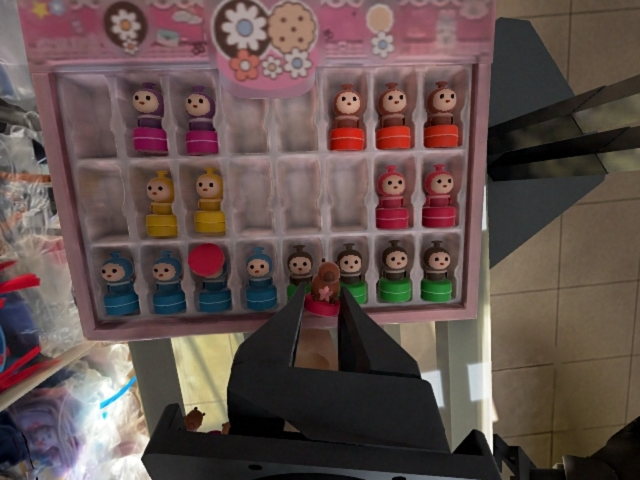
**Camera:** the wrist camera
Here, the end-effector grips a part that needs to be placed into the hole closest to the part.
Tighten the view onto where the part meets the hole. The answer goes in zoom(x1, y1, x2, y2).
zoom(220, 210, 430, 420)
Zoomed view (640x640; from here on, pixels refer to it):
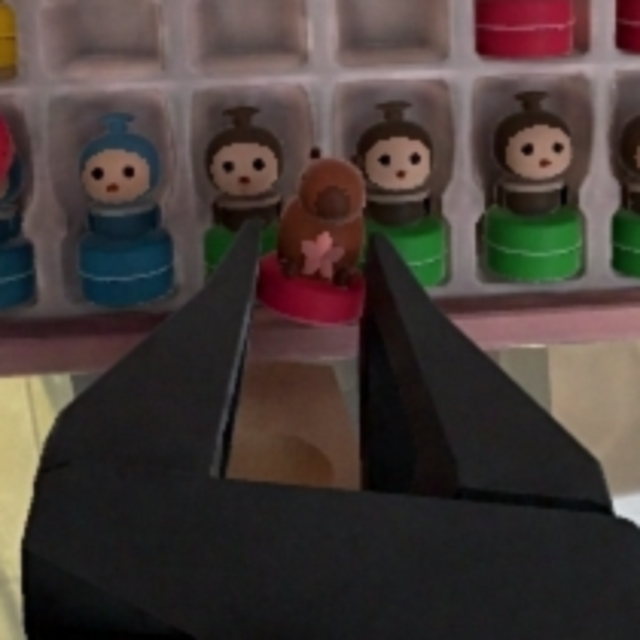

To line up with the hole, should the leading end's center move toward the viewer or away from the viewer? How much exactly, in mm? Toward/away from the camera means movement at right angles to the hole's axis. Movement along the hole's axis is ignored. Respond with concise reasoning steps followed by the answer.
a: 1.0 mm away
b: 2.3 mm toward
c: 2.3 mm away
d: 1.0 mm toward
Leading end at (307, 299), hole at (270, 466)
Gap along the axis ≈ 35.8 mm
Pushed straight in, it lands at (285, 462)
Its miss has a component of 6.3 px away from the viewer
Scale that way ≈ 2.78 px/mm
Offset = 6.3 / 2.78 = 2.3 mm
So: b

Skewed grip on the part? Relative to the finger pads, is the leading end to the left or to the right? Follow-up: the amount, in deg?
left, 4°

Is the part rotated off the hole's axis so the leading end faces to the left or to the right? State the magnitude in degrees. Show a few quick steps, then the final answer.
Leading end at (307, 299)
30 mm back along its center line: (336, 157)
If it were straight, that would be at (326, 155)
The difference has a component of 10.8 px to the right
At about 5.1 px/mm, that's 10.8 / 5.1 = 2.1 mm
Its rear end leans asin(2.1 / 30) = 4° that way, so its leading end points to the left
So: left, 4°

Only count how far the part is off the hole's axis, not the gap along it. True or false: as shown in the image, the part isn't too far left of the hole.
True

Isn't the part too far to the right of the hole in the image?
Yes
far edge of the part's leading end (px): (309, 278)
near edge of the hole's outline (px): (264, 506)
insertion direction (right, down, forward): [-0.12, 0.98, 0.15]
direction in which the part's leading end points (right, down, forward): [-0.19, 0.97, 0.17]
